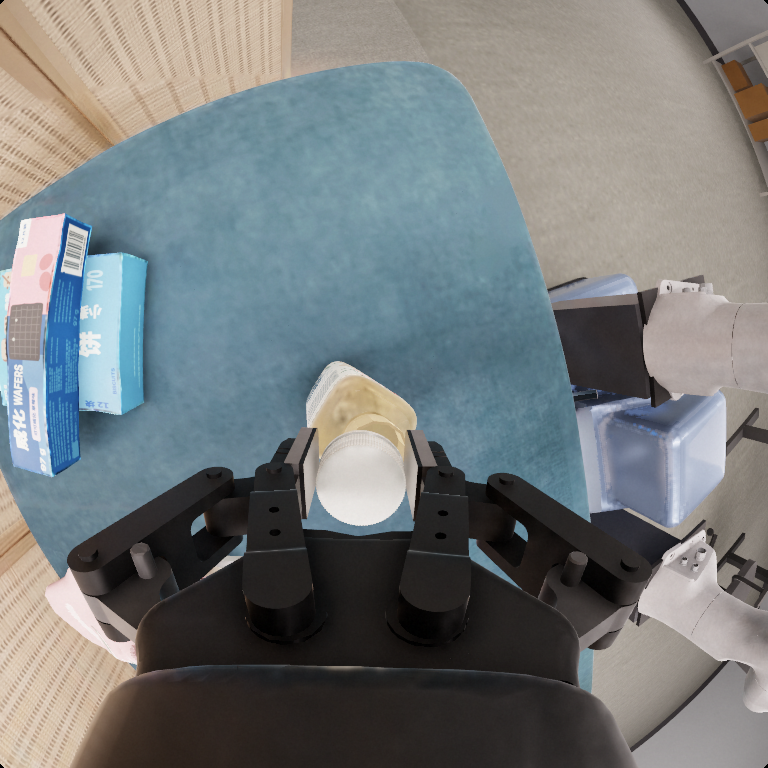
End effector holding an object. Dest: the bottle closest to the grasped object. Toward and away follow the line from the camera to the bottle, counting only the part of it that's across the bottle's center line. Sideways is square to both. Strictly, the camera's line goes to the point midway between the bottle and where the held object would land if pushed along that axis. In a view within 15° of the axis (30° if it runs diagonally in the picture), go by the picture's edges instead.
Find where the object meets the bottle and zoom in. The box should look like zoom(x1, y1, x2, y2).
zoom(270, 350, 450, 530)
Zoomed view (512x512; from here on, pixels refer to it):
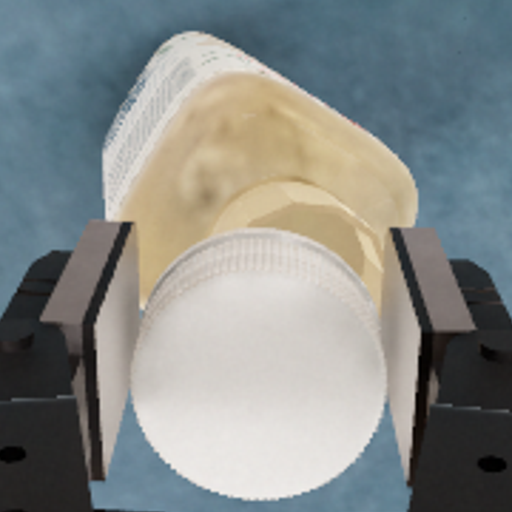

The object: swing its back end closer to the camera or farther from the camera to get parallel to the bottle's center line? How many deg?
4 deg farther

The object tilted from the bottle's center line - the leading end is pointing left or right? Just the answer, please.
right

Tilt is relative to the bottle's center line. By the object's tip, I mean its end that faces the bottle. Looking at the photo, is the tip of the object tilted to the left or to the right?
To the right.

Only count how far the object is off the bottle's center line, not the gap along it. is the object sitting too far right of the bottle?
no

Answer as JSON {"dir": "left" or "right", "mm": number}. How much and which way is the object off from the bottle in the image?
{"dir": "left", "mm": 11.1}
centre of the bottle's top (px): (305, 289)
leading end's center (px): (259, 344)
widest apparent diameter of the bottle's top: 178 px
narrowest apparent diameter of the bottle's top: 165 px
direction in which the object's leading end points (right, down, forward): [-0.05, -0.12, 0.99]
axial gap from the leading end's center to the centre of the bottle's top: 2.39 cm
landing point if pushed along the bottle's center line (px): (239, 298)
